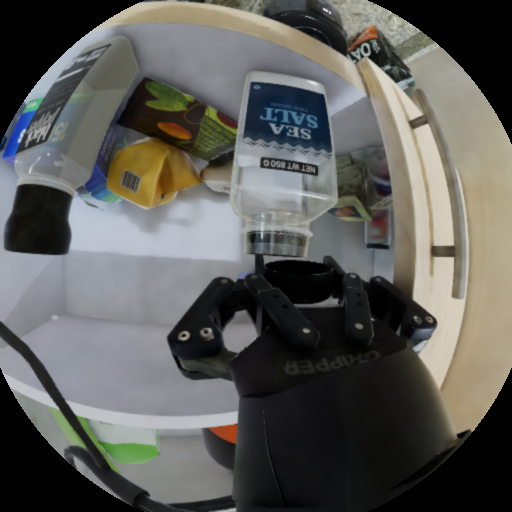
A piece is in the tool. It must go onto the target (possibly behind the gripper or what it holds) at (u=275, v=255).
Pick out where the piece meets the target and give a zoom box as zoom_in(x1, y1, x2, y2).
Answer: zoom_in(150, 170, 360, 380)
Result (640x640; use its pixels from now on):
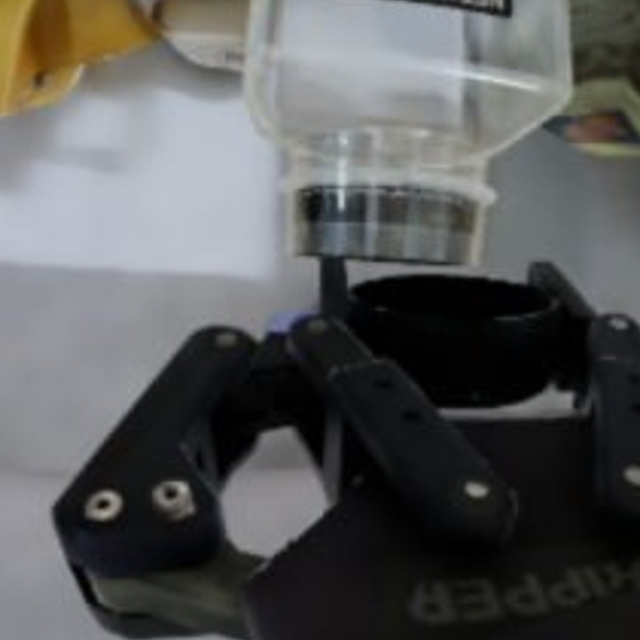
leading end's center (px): [452, 293]
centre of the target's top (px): [382, 260]
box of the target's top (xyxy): [286, 253, 477, 266]
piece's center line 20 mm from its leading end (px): [447, 368]
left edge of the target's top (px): [288, 254]
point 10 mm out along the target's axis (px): [379, 299]
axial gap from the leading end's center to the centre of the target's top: 7.2 mm
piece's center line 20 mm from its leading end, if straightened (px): [446, 372]
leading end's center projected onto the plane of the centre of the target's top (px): [454, 264]
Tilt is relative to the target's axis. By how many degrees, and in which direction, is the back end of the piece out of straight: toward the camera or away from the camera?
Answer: 10°, away from the camera
